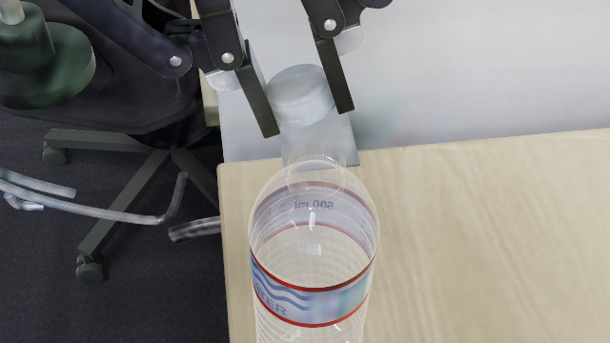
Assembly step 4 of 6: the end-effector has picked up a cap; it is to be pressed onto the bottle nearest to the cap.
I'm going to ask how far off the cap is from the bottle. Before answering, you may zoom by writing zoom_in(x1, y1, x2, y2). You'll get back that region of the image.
zoom_in(190, 30, 380, 220)
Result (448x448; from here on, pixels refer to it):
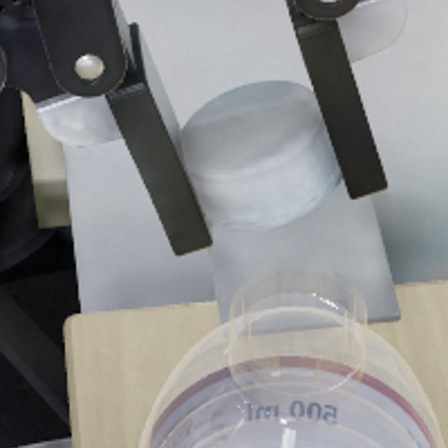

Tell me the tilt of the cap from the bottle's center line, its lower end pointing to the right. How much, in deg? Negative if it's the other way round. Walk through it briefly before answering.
Lower end at (268, 178)
10 mm back along its center line: (251, 134)
If it were straight, that would be at (269, 137)
The difference has a component of 17.6 px to the left
At about 5.74 px/mm, that's 17.6 / 5.74 = 3.1 mm
Its upper end leans asin(3.1 / 10) = 18° that way, so its lower end points to the right
=> 18

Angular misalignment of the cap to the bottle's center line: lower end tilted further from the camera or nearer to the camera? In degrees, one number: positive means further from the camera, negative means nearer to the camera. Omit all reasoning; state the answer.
-7

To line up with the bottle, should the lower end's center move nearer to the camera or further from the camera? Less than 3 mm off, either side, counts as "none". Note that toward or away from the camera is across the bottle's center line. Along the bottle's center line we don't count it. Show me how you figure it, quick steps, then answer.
Lower end at (268, 178), bottle at (298, 312)
Gap along the axis ≈ 21.1 mm
Pushed straight on, it lands at (266, 258)
Its miss has a component of 52.8 px further from the camera
Scale that way ≈ 4.01 px/mm
Offset = 52.8 / 4.01 = 13.2 mm
=> Nearer
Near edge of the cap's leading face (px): (263, 231)
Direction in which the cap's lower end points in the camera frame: [0.29, 0.70, 0.65]
